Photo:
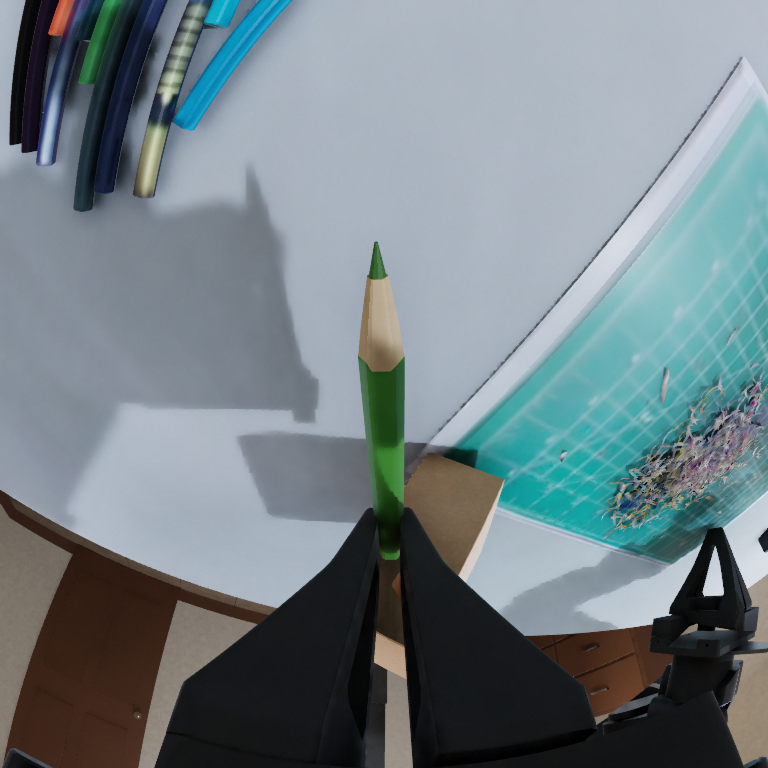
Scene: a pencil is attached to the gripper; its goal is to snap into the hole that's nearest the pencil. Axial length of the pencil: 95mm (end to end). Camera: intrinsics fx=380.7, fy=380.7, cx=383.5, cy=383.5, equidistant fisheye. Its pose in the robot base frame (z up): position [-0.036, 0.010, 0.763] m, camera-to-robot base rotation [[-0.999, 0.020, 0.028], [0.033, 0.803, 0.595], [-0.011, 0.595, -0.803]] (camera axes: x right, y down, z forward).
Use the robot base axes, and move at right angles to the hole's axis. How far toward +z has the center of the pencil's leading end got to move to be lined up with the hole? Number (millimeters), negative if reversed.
+8.3

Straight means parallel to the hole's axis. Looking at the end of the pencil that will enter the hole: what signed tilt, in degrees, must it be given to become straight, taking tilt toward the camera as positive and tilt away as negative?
3.9°

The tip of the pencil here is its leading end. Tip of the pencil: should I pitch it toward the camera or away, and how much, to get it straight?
Toward, 3.9°

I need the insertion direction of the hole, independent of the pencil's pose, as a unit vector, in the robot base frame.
[0.00, 1.00, 0.00]

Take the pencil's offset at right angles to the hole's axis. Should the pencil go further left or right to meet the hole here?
right

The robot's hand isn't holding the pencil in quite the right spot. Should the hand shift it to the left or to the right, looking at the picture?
It should shift it to the right.

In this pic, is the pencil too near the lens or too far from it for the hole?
Too far

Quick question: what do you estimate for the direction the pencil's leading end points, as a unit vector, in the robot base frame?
[0.00, 1.00, -0.07]

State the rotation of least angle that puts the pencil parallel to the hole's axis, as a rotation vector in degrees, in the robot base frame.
[4, 0, 0]
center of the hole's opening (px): (409, 584)
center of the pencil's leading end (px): (390, 550)
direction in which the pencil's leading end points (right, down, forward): [0.03, 0.76, 0.65]
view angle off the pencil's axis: 24.6°
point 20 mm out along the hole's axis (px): (410, 557)
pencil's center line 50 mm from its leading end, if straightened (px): (385, 440)
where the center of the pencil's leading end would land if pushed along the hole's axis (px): (391, 562)
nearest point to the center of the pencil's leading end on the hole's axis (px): (409, 572)
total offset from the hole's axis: 10.1 mm
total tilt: 3.9°
